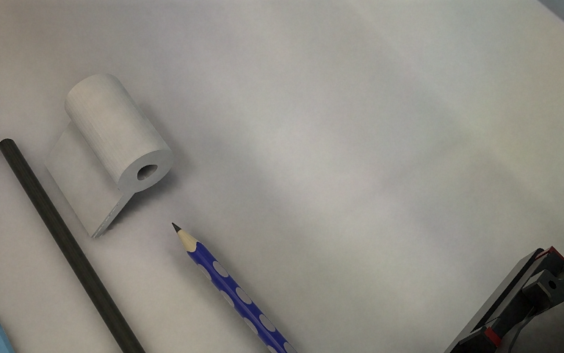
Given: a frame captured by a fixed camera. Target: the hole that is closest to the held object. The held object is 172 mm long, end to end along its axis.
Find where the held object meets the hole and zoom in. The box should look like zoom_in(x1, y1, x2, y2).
zoom_in(80, 150, 240, 310)
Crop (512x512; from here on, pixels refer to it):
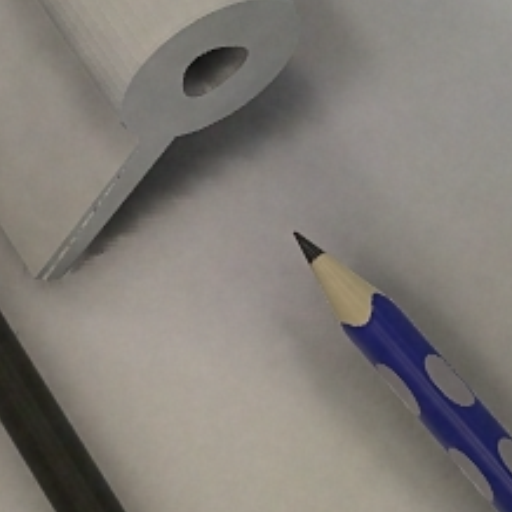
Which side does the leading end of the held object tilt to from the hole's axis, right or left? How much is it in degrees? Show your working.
Leading end at [294, 232]
30 mm back along its center line: [447, 409]
If it were straight, that would be at [425, 419]
The difference has a component of 23.2 px right
At about 8.35 px/mm, that's 23.2 / 8.35 = 2.8 mm
Its back end leans asin(2.8 / 30) = 5° that way, so its leading end points left
Answer: 5° left
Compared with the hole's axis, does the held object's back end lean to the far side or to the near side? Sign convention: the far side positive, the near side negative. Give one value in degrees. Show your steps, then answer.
If it were straight, the held object would be seen about 67° from end-on
It's seen about 73° from end-on
Its back end leans 73 - 67 = 6° to the far side, so its leading end points to the near side
Answer: 6
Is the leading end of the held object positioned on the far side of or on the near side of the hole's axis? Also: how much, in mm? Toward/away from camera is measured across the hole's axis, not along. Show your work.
Leading end at [294, 232], hole at [213, 69]
Gap along the axis ≈ 21.4 mm
Pushed straight in, it lands at [207, 108]
Its miss has a component of 28.9 px to the far side
Scale that way ≈ 3.68 px/mm
Offset = 28.9 / 3.68 = 7.9 mm
Answer: 7.9 mm to the far side
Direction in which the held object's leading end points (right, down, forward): [-0.67, -0.71, 0.24]
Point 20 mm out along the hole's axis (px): [296, 187]
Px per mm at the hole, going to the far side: 3.8
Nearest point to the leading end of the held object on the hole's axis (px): [302, 195]
